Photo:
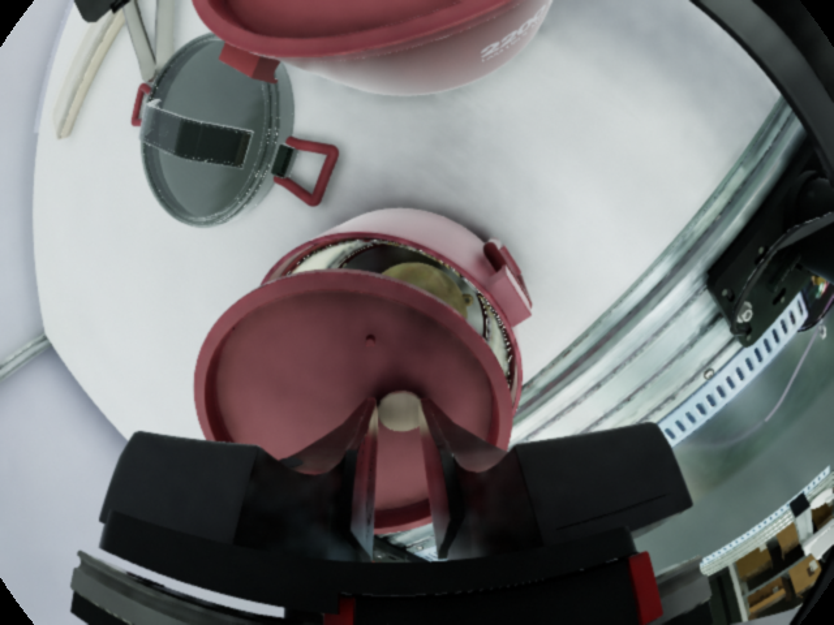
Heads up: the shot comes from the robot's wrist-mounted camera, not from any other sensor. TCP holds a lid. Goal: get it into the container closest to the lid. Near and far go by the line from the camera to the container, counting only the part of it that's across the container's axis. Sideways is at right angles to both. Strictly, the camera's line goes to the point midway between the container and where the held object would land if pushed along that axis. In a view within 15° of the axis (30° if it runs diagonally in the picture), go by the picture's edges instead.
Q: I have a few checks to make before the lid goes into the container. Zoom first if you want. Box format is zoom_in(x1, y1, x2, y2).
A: zoom_in(150, 165, 610, 625)
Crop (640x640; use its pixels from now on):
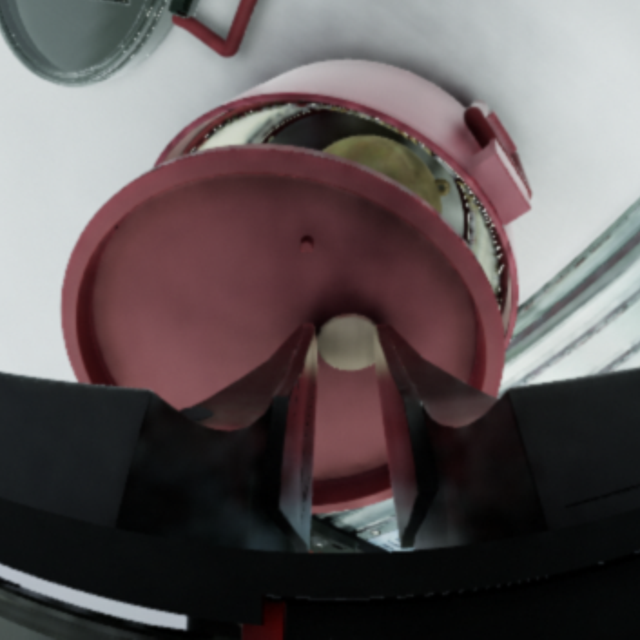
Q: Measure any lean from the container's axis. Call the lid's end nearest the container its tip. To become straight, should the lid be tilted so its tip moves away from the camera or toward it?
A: It should be tilted so its tip moves toward the camera.
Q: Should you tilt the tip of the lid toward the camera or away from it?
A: toward
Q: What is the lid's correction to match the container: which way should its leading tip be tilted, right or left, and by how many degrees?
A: Right, 10 degrees
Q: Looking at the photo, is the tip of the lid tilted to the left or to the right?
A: To the left.
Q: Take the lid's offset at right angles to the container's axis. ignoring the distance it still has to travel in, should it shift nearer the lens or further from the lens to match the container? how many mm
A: nearer the lens, 12 mm
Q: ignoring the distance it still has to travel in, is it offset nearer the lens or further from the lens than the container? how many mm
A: further from the lens, 12 mm
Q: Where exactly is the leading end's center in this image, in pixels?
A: [277, 354]
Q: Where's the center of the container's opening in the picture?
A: [307, 299]
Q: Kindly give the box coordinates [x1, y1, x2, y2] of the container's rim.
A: [143, 101, 511, 427]
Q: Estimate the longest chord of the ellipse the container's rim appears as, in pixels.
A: 387
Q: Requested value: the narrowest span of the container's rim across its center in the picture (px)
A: 304
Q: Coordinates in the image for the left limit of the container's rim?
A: [144, 201]
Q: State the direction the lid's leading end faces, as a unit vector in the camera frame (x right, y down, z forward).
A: [-0.04, -0.32, 0.95]
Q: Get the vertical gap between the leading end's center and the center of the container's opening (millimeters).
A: 19
